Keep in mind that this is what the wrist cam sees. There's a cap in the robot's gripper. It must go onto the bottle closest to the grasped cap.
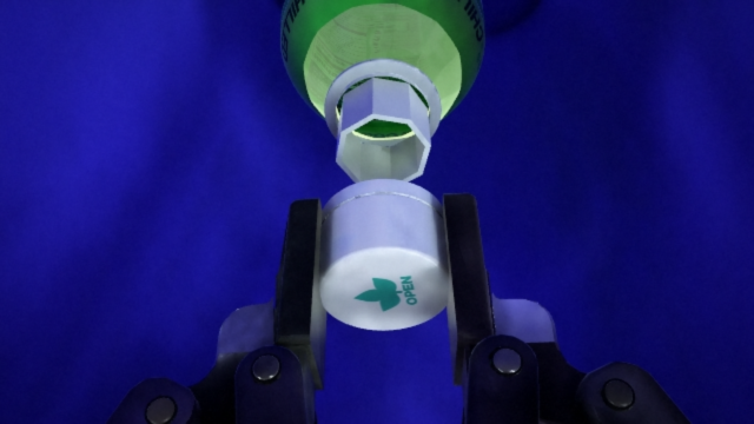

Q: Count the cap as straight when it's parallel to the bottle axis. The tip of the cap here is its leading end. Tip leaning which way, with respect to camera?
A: Toward the camera.
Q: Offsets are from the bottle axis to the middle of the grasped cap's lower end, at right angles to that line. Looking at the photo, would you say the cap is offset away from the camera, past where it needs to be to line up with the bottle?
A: Yes
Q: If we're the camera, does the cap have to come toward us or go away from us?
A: toward us
